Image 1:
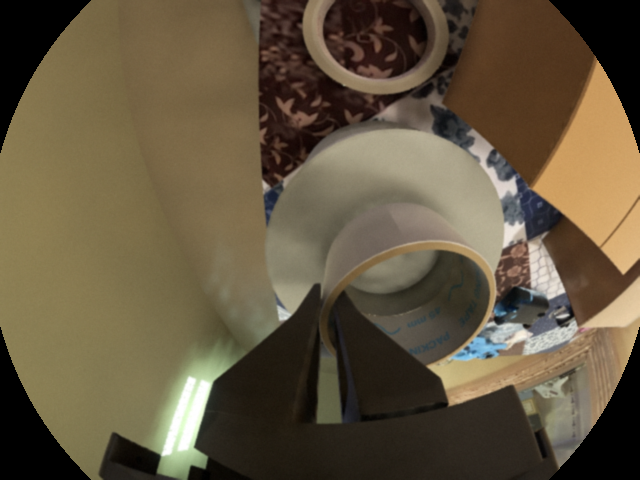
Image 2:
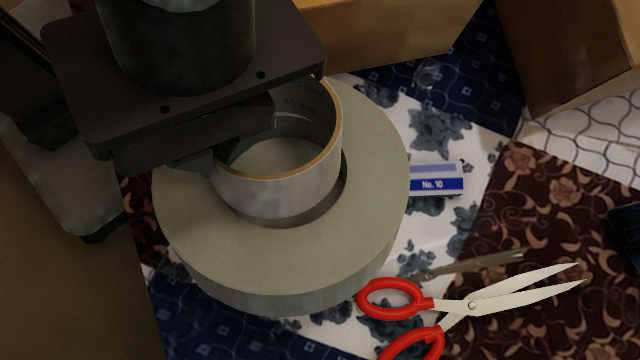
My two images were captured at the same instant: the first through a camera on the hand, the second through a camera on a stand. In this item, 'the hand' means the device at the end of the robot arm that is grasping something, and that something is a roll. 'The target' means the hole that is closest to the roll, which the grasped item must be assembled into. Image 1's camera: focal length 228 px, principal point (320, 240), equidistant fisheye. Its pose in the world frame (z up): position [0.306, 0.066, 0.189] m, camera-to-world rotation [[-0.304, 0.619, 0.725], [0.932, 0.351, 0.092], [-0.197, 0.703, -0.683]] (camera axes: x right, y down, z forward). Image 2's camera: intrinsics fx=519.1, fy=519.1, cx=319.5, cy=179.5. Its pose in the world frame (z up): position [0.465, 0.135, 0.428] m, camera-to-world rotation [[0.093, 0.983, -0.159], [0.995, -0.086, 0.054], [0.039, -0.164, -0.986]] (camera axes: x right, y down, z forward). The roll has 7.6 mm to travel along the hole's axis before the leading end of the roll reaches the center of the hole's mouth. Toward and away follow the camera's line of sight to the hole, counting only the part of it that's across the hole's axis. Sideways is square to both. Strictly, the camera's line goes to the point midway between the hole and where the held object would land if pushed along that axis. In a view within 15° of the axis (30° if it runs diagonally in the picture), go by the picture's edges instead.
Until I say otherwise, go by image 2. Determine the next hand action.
Shift the roll 3.2 mm right and 2.8 mm closer to the camera. Then slide it straight in.

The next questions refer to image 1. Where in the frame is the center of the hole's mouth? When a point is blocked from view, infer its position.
(395, 268)

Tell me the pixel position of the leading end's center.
(395, 270)

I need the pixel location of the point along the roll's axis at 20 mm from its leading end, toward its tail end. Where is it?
(402, 291)

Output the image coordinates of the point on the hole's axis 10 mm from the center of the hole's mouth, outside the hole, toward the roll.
(398, 277)

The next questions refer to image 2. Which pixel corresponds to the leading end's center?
(275, 159)

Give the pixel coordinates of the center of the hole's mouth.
(281, 168)

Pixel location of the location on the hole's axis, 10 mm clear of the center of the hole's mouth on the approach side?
(280, 160)

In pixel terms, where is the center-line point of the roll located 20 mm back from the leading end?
(272, 141)

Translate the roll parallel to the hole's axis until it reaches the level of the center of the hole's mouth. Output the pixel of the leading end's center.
(276, 165)

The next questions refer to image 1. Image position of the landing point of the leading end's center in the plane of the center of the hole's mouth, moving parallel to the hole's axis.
(393, 263)
